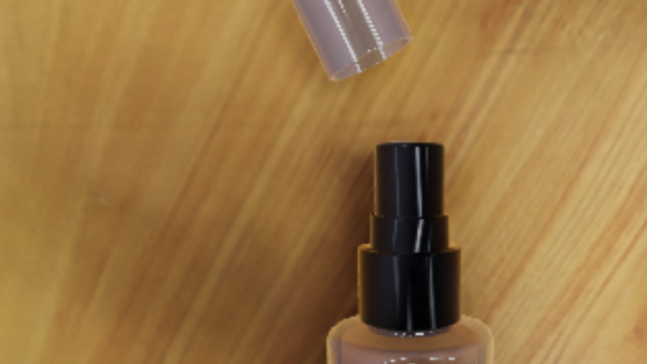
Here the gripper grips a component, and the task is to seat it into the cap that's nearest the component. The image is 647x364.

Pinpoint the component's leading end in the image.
(409, 142)
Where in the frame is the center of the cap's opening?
(371, 59)
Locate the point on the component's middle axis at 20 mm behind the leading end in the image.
(410, 238)
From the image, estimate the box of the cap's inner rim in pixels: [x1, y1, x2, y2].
[333, 38, 409, 79]
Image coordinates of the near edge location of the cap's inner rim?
(368, 53)
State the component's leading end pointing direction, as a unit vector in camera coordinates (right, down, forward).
[0.00, -0.98, -0.22]
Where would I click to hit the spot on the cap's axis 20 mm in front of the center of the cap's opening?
(414, 148)
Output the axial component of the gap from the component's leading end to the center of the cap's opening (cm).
1.87
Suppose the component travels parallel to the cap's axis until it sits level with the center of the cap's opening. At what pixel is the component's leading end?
(368, 57)
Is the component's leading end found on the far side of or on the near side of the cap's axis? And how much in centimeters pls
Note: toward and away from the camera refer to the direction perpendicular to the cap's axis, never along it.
Hard to tell from this view: probably between 1.30 cm to the near side and 0.00 cm. A closer look or another angle would help.
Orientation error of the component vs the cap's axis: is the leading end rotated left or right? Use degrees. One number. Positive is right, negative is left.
26
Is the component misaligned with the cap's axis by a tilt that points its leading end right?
yes
